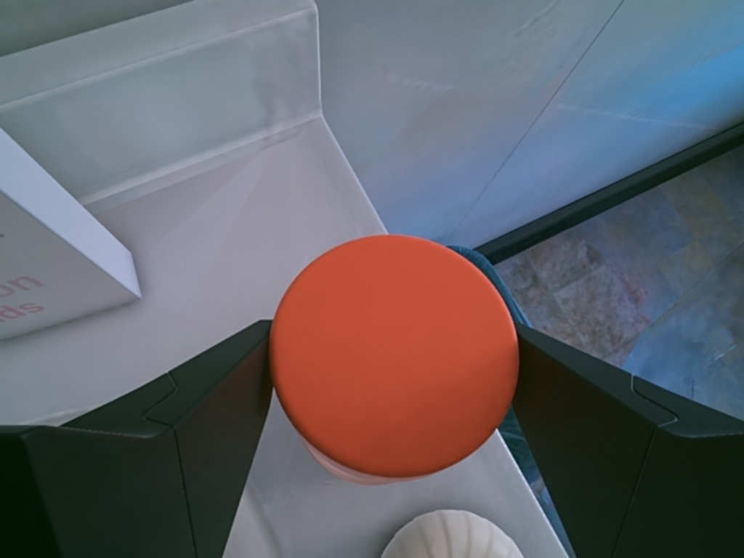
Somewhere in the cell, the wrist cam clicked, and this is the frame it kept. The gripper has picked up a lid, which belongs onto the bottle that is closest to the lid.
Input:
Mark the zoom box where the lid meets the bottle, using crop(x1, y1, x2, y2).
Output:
crop(150, 138, 570, 558)
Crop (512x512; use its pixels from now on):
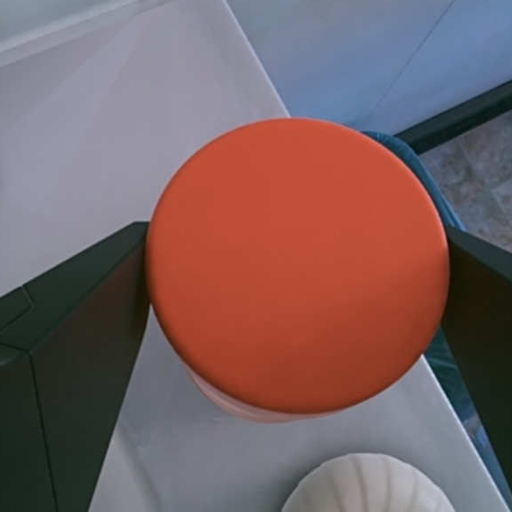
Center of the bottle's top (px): (273, 322)
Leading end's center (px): (291, 272)
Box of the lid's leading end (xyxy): [156, 154, 424, 419]
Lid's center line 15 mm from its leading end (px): (297, 250)
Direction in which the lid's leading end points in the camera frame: [-0.04, 0.44, 0.90]
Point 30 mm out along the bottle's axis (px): (289, 320)
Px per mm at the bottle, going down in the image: 4.0
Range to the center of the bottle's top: 14.6 cm

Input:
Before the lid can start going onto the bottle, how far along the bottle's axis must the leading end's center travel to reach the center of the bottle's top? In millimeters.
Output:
Can't tell exactly from nearly end-on: roughly 23 to 39 mm. A side view would settle it.
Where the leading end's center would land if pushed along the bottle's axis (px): (274, 284)

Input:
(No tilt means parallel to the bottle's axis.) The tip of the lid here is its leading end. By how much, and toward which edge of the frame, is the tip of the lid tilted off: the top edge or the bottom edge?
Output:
10° toward the bottom edge

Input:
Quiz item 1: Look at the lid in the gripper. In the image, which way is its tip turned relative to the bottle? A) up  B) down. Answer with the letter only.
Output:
B

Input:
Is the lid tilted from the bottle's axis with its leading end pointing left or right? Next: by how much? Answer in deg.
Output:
Right, 4°

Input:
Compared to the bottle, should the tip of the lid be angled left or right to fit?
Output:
Left.

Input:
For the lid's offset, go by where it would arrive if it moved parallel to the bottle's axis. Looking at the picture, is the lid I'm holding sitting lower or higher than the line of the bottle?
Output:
higher

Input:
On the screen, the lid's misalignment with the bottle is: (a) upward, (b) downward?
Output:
(a) upward
